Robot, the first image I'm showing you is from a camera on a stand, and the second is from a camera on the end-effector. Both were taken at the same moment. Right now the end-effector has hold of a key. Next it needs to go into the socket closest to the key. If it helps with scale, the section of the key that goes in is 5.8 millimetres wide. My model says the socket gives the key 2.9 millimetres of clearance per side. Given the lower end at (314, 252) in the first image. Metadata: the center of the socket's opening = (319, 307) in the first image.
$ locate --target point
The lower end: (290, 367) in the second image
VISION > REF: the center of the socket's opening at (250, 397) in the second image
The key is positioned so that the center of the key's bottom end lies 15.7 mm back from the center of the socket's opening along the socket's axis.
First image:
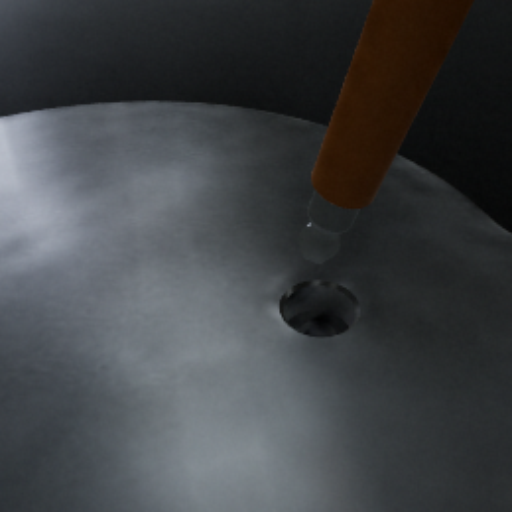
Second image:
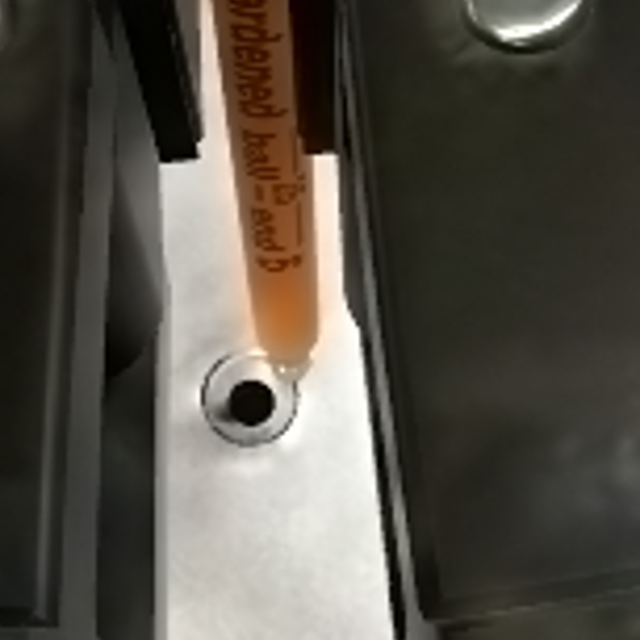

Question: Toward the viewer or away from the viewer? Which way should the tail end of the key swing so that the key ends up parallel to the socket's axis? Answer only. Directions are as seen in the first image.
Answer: Away
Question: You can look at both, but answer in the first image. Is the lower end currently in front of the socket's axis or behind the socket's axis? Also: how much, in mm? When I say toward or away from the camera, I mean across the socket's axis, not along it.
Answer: In front, 5.6 mm
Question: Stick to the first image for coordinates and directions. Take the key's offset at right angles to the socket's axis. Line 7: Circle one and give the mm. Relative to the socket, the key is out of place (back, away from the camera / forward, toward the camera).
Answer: Forward, toward the camera, 5.6 mm
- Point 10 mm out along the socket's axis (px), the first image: (324, 259)
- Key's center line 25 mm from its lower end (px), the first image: (391, 73)
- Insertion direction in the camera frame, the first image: [-0.03, 0.67, 0.74]
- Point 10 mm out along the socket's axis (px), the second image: (248, 389)
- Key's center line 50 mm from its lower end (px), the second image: (271, 160)
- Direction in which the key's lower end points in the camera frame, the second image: [0.02, 0.63, 0.78]
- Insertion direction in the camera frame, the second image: [-0.02, 0.40, 0.92]
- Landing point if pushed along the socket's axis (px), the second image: (290, 382)
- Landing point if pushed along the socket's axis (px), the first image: (309, 332)
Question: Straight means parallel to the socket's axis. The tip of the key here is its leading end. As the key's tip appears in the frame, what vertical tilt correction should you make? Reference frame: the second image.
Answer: Tip tilted up
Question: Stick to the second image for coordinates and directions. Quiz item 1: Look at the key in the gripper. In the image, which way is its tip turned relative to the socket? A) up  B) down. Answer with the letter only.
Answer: B
